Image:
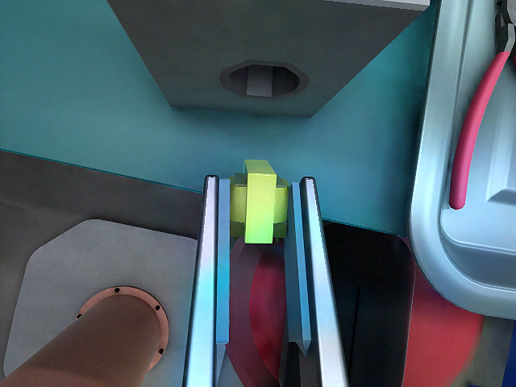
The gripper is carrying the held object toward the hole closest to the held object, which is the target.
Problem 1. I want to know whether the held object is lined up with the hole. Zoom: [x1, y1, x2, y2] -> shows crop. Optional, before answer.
[80, 20, 400, 340]
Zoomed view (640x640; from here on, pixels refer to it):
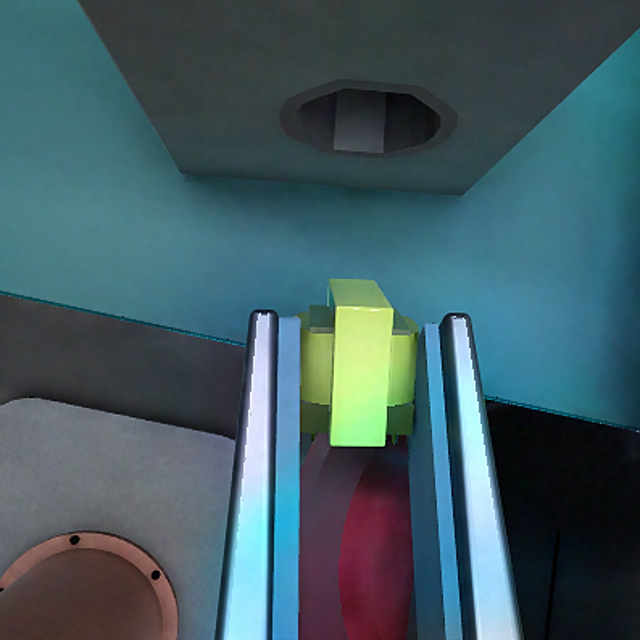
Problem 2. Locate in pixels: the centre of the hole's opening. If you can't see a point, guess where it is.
[367, 125]
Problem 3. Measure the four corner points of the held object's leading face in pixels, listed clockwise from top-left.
[328, 277], [374, 279], [394, 308], [335, 306]
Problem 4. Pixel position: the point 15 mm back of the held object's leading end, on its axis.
[352, 384]
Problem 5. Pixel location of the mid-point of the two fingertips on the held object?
[355, 345]
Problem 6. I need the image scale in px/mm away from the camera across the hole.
2.1
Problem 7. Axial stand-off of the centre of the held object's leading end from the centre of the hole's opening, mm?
26.5 mm
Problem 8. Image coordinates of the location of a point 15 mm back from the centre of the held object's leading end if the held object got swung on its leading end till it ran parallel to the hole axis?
[352, 389]
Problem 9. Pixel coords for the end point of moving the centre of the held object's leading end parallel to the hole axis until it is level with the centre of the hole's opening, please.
[367, 119]
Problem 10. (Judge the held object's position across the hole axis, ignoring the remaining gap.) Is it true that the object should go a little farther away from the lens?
Yes
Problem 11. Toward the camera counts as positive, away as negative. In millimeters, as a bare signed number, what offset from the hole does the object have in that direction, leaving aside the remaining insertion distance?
2.4
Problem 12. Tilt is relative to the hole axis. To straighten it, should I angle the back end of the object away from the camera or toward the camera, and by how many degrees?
Toward the camera, 15 degrees
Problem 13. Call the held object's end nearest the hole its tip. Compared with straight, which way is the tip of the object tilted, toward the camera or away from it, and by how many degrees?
Toward the camera, 15°
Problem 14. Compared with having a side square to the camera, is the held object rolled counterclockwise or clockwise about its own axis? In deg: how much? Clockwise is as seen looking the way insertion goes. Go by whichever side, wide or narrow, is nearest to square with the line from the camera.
5° clockwise
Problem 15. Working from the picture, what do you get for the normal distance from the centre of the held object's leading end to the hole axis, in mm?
2.4
